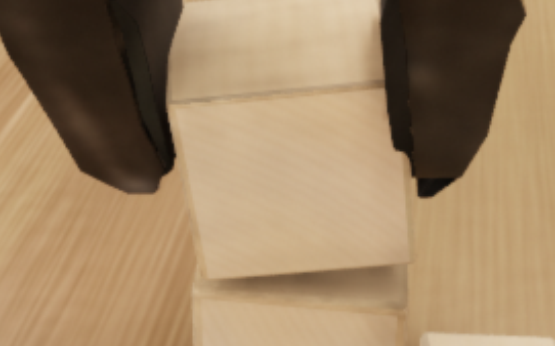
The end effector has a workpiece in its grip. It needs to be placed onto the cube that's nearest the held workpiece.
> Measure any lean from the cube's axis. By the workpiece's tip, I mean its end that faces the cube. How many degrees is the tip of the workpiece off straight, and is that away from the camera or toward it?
4°, away from the camera
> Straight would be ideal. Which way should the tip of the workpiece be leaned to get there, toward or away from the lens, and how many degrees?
Toward the lens, 4°
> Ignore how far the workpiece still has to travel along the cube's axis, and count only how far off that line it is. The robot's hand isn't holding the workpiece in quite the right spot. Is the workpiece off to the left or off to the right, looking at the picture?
It's off to the left.
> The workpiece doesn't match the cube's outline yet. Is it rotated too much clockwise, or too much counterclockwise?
It's rotated too much counterclockwise.
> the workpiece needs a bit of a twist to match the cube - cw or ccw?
cw
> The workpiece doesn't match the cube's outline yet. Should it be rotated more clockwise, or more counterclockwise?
It should be rotated more clockwise.
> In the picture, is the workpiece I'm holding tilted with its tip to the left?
No
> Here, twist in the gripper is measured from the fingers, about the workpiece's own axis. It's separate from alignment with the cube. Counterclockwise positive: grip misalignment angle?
+9°
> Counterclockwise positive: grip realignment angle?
-9°
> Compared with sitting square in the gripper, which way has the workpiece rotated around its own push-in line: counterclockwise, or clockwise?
It has rotated counterclockwise, by 9 degrees.
